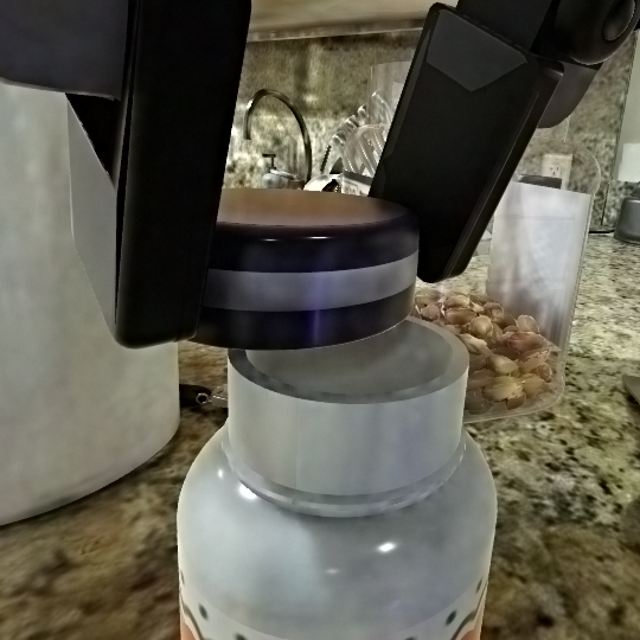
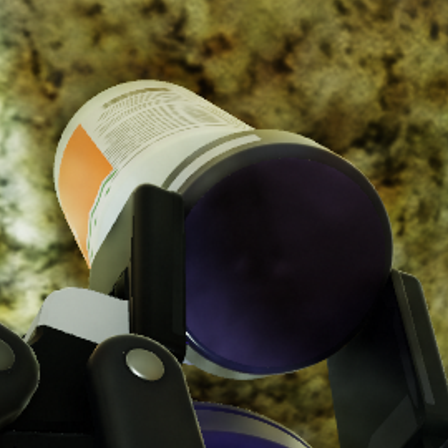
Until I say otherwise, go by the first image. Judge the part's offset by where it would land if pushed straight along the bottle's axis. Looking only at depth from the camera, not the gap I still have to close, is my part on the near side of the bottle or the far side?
It's on the far side.

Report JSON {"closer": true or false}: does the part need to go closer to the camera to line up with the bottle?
{"closer": true}

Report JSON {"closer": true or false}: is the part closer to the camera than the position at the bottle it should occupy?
{"closer": false}

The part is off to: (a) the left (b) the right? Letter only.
a
